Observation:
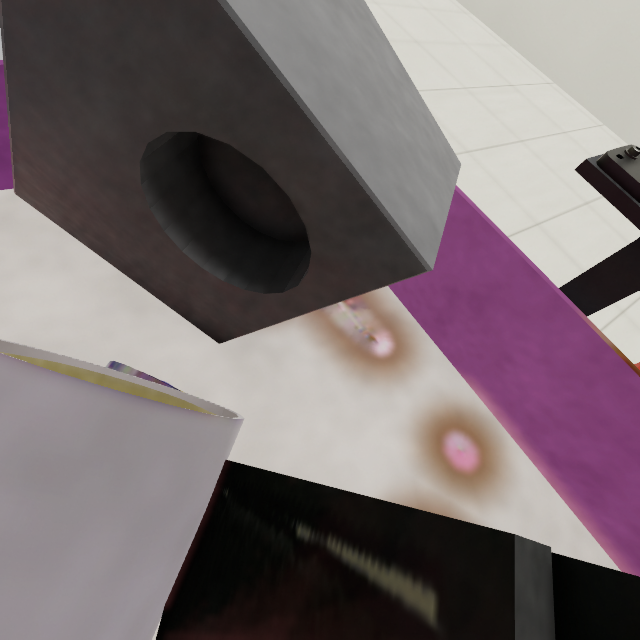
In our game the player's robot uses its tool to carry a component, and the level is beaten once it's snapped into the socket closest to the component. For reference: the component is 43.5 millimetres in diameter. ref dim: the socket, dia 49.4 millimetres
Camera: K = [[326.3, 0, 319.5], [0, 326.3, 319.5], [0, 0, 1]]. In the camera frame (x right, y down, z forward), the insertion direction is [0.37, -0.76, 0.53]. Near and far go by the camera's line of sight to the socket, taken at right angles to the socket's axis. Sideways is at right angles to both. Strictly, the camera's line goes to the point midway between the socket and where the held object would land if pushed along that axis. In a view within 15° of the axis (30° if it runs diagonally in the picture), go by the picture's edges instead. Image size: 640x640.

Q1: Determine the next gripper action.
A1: Swing the component's tail end 13 degrees left and 12 degrees towards the camera, pivoting on its leading end. Shift the component 3.8 mm left and 8.7 mm away from the camera. Then push it straight in.

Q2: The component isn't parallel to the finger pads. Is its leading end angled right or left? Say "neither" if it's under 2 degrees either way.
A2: Left

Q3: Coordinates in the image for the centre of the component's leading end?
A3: [126, 380]

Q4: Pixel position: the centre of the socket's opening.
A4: [225, 229]

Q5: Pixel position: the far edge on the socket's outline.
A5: [197, 264]

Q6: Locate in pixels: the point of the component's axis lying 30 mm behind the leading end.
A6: [34, 569]

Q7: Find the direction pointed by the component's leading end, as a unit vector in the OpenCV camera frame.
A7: [0.30, -0.91, 0.27]

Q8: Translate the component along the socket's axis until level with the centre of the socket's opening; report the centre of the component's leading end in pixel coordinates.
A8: [250, 223]
